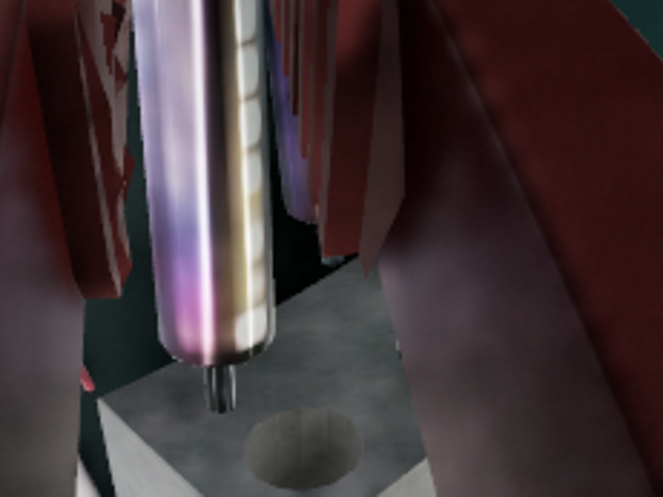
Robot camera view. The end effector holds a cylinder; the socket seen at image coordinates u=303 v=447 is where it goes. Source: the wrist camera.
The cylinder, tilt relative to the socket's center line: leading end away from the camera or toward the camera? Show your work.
If it were straight, the cylinder would be seen about 43° from end-on
It's seen about 47° from end-on
Its rear end leans 47 - 43 = 4° away from the camera, so its leading end points toward the camera
Final answer: Toward
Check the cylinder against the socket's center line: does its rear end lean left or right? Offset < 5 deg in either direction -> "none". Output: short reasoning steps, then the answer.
Leading end at [221, 406]
30 mm back along its center line: [206, 176]
If it were straight, that would be at [201, 188]
The difference has a component of 4.7 px right
At about 11.13 px/mm, that's 4.7 / 11.13 = 0.4 mm
Its rear end leans asin(0.4 / 30) = 1° that way, so its leading end points left
Final answer: none
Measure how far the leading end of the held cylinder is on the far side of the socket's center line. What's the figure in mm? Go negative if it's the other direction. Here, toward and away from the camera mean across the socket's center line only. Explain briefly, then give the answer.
Leading end at [221, 406], socket at [303, 447]
Gap along the axis ≈ 5.5 mm
Pushed straight in, it lands at [223, 437]
Its miss has a component of 15.6 px away from the camera
Scale that way ≈ 6.41 px/mm
Offset = 15.6 / 6.41 = 2.4 mm
Final answer: +2.4
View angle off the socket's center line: 40 deg
